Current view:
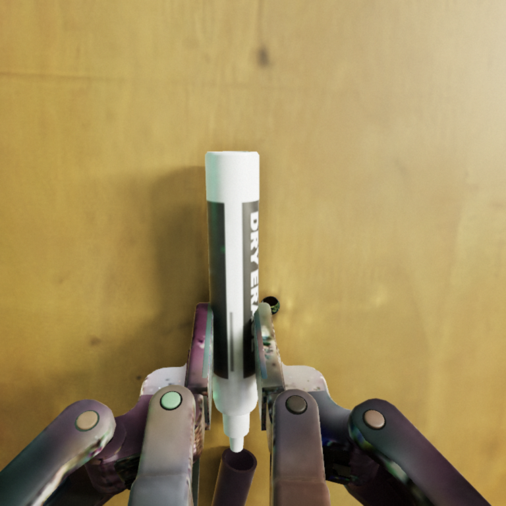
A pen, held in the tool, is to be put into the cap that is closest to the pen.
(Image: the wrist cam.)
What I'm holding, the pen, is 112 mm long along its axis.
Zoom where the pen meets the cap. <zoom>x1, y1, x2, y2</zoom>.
<zoom>170, 370, 290, 490</zoom>
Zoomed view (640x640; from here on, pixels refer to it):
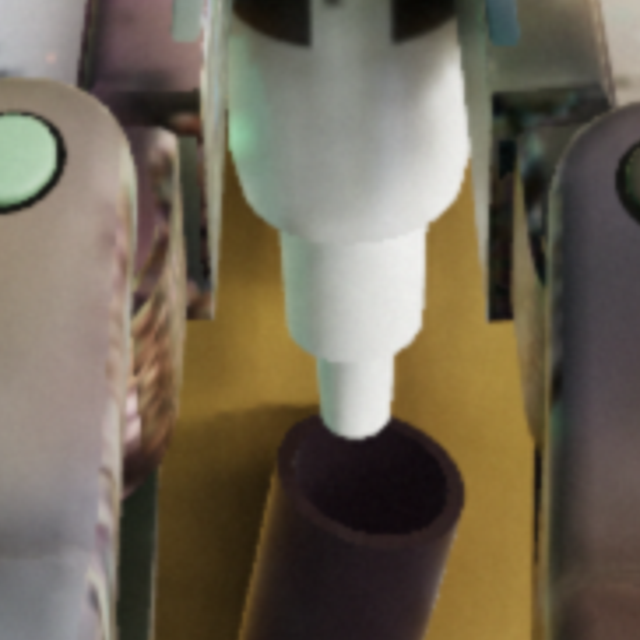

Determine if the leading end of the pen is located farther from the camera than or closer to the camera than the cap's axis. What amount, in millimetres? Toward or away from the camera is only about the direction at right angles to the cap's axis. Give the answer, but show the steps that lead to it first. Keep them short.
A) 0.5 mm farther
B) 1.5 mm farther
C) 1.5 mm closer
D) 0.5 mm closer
Leading end at [355, 412], cap at [371, 476]
Gap along the axis ≈ 5.8 mm
Pushed straight in, it lands at [338, 480]
Its miss has a component of 13.6 px closer to the camera
Scale that way ≈ 9.28 px/mm
Offset = 13.6 / 9.28 = 1.5 mm
Answer: C

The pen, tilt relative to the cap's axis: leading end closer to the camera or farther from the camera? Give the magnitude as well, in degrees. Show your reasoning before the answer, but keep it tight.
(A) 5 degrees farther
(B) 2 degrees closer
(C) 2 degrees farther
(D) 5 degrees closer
If it were straight, the pen would be seen about 54° from end-on
It's seen about 49° from end-on
Its rear end leans 54 - 49 = 5° closer to the camera, so its leading end points farther from the camera
Answer: A

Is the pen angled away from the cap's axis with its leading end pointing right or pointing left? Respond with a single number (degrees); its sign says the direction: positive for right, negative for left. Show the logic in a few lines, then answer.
Leading end at [355, 412]
30 mm back along its center line: [350, 51]
If it were straight, that would be at [446, 44]
The difference has a component of 90.9 px left
At about 14.28 px/mm, that's 90.9 / 14.28 = 6.4 mm
Its rear end leans asin(6.4 / 30) = 12° that way, so its leading end points right
Answer: 12

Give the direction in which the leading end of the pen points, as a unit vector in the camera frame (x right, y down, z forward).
[0.00, 0.96, 0.26]

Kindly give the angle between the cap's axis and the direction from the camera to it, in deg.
52 degrees
